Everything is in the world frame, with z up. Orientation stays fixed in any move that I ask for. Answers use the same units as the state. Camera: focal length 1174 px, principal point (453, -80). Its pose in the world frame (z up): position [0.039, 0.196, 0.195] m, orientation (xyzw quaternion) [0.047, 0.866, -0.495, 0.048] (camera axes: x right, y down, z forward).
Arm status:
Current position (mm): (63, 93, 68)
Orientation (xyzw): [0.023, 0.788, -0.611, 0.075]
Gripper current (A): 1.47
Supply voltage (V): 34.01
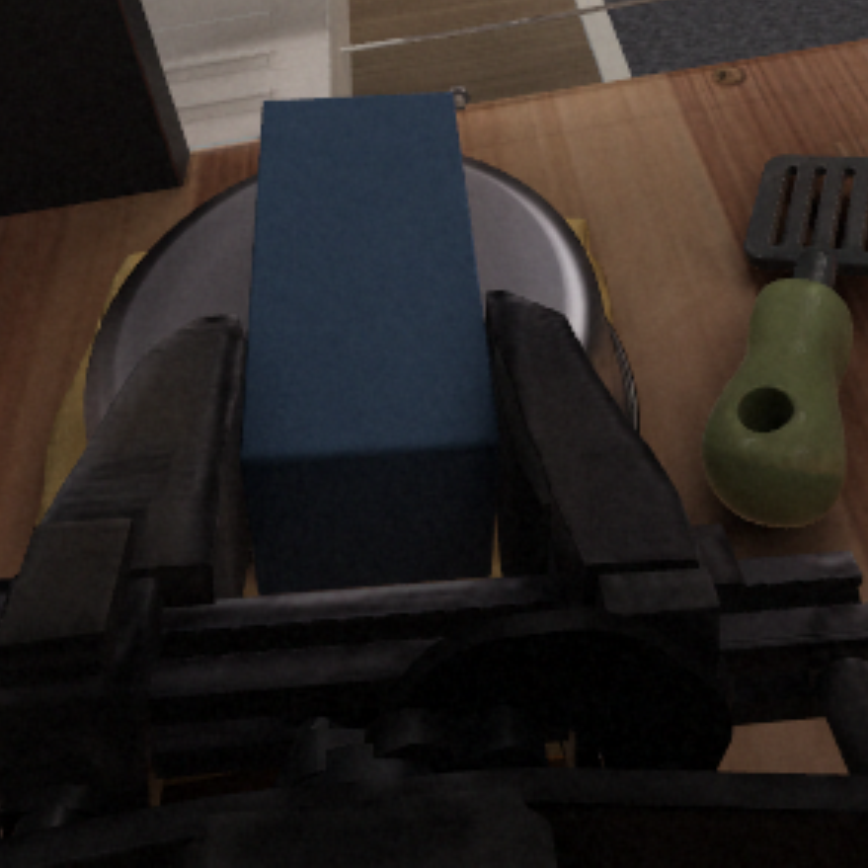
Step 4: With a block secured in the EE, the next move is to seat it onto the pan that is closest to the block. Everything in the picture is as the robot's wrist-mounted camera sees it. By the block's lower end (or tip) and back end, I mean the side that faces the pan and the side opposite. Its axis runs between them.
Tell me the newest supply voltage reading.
34.01 V
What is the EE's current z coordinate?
68 mm
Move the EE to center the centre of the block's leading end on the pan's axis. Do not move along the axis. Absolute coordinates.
(71, 68, 68)
